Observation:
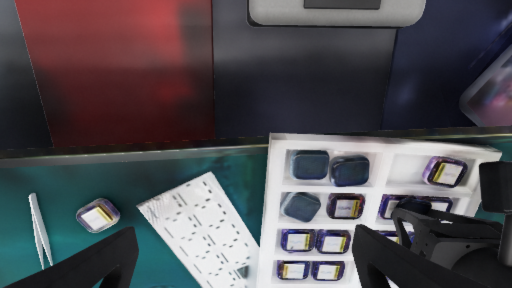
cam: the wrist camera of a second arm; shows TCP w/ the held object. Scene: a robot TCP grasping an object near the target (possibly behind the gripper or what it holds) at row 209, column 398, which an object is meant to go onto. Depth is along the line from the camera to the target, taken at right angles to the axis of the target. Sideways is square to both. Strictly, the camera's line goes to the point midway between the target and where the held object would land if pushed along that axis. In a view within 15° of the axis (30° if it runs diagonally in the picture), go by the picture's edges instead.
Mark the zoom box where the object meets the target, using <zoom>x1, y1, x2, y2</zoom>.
<zoom>370, 170, 470, 270</zoom>
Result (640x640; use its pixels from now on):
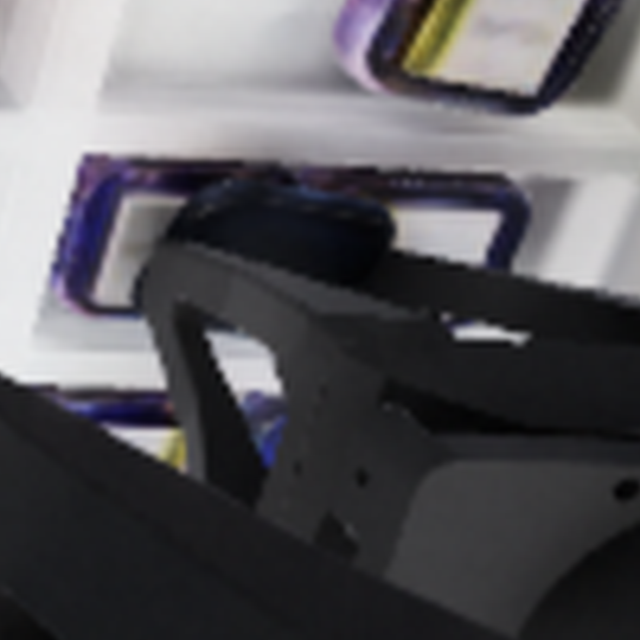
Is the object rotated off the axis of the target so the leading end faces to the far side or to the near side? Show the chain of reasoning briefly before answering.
If it were straight, the object would be seen about 47° from end-on
It's seen about 52° from end-on
Its back end leans 52 - 47 = 5° to the far side, so its leading end points to the near side
Answer: Near side
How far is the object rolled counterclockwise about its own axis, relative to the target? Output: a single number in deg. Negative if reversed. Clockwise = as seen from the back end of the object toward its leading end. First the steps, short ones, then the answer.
Across its leading end, its midline runs from [213, 329] to [310, 188]
Matched to the target, that would run from [227, 331] to [295, 187]
So it's rolled about 9° clockwise
Answer: -9
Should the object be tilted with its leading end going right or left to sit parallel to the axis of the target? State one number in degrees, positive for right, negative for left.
-5
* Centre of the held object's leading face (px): [260, 261]
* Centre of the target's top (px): [179, 255]
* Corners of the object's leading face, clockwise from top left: [203, 170], [415, 206], [314, 345], [111, 314]
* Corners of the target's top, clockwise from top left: [126, 197], [268, 201], [230, 311], [92, 308]
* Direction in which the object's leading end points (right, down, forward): [-0.03, -0.50, 0.87]
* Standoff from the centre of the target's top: 3.6 mm
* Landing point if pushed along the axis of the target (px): [250, 250]
